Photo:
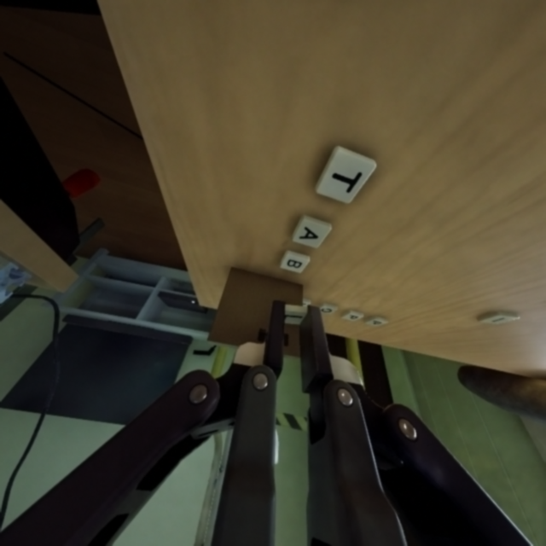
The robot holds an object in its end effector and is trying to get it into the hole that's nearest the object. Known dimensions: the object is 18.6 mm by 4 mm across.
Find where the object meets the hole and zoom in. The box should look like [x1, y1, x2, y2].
[220, 270, 320, 370]
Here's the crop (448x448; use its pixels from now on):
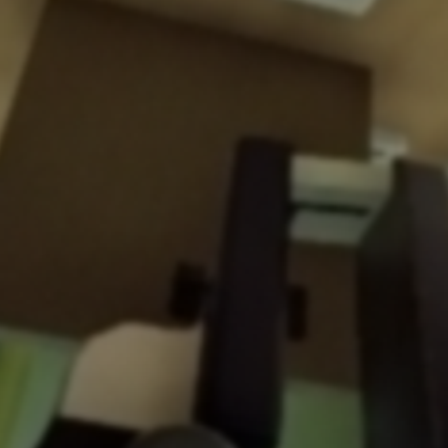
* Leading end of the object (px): [307, 228]
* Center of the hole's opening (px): [240, 302]
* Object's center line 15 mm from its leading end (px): [331, 184]
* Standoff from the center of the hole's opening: 26.5 mm
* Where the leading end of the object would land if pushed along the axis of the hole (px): [257, 269]
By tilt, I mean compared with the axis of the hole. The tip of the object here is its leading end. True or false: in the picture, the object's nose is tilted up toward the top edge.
False
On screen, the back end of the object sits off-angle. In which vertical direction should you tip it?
Down
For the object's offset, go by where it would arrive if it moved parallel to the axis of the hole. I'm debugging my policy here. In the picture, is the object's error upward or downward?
Upward
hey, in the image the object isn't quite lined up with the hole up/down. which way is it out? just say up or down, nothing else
up
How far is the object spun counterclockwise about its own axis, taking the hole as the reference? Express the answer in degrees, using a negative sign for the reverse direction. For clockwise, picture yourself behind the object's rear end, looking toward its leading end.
4
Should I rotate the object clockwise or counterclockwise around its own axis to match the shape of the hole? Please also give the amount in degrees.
Clockwise, 4 degrees
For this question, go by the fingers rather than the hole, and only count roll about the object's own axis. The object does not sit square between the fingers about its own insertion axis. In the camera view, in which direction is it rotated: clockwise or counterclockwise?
Counterclockwise
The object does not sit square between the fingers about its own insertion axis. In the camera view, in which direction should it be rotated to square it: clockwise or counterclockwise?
Clockwise
